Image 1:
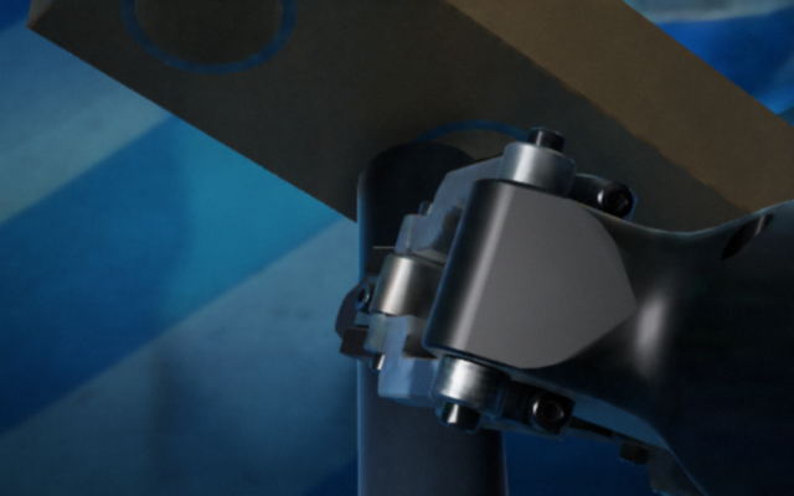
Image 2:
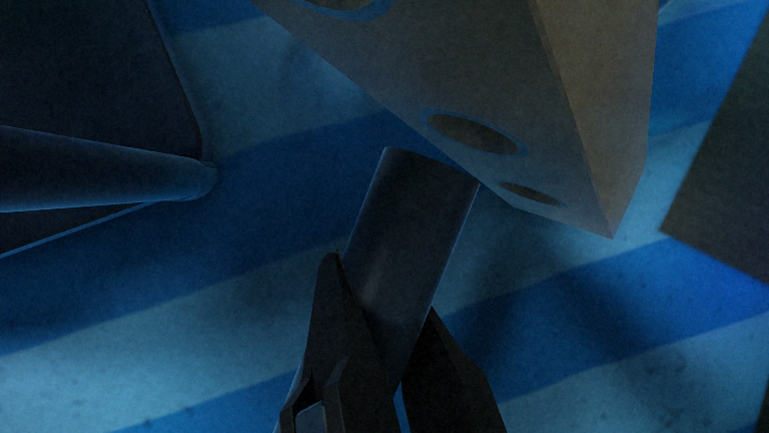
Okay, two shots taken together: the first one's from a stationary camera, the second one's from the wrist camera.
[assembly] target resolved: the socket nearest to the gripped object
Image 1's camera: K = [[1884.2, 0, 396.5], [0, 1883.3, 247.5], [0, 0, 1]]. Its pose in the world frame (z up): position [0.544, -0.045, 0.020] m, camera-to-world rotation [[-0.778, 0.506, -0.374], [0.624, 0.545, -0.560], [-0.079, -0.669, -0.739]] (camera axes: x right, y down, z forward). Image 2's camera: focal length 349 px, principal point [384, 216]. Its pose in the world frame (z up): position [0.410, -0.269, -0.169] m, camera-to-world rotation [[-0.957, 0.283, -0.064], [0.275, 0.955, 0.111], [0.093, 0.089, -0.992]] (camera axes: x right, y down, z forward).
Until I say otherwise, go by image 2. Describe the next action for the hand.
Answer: Move the gripped object 7.1 mm right and 15.7 mm away from the camera. Then slide it straight in.
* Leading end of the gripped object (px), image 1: [422, 187]
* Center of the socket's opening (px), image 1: [473, 177]
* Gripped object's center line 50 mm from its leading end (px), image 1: [428, 376]
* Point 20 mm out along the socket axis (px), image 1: [476, 245]
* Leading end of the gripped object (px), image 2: [431, 166]
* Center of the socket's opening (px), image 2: [471, 135]
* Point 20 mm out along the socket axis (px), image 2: [446, 196]
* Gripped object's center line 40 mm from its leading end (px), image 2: [376, 305]
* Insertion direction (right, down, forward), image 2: [0.38, -0.92, -0.05]
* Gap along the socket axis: 15.4 mm
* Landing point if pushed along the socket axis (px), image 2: [453, 112]
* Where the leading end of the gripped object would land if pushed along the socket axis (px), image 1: [420, 135]

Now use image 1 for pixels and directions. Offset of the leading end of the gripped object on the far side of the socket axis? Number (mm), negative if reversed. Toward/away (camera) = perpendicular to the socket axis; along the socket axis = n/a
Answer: -13.3

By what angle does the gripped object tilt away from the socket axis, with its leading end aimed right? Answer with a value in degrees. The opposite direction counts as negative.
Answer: -1
